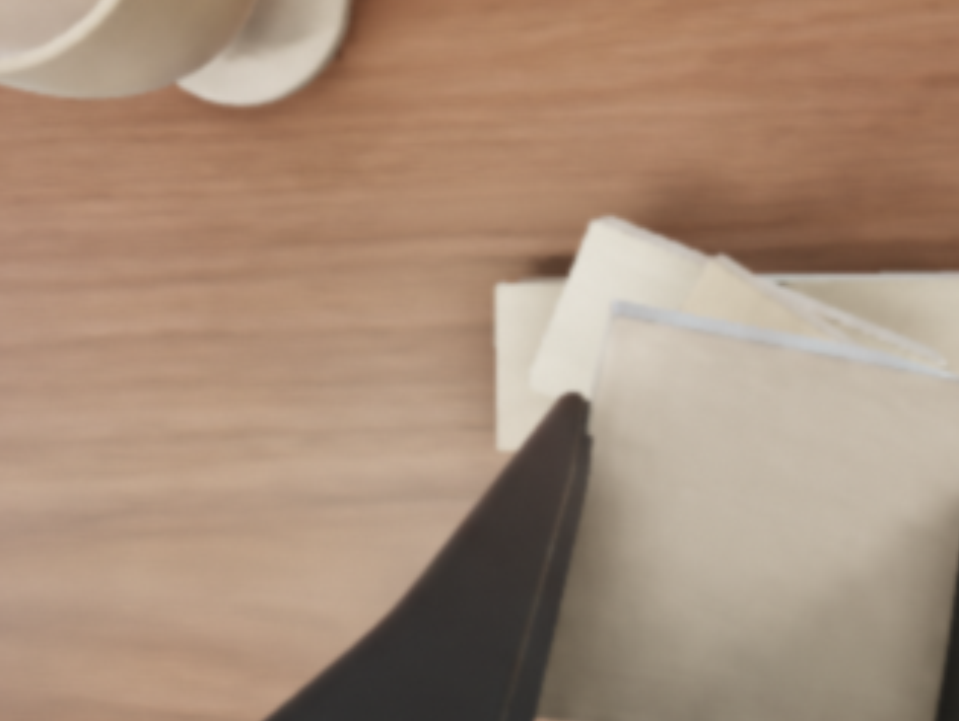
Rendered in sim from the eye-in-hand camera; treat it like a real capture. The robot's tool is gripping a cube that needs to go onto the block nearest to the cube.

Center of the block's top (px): (740, 404)
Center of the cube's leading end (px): (722, 460)
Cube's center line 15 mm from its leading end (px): (745, 499)
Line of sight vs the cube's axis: 15 degrees
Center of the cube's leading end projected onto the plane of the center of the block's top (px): (739, 399)
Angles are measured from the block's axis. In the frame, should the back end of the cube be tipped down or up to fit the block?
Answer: down
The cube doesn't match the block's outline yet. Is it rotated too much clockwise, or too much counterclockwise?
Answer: It's rotated too much counterclockwise.
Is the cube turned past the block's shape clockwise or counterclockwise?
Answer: counterclockwise
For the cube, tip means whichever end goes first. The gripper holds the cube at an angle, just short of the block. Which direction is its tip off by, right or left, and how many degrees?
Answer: Left, 12 degrees
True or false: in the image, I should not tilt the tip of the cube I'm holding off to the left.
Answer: True
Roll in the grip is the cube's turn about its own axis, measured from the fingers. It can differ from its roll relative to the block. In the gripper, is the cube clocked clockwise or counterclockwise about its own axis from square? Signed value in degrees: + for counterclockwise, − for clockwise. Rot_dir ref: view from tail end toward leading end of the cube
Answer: -2
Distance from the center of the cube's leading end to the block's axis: 0.6 mm
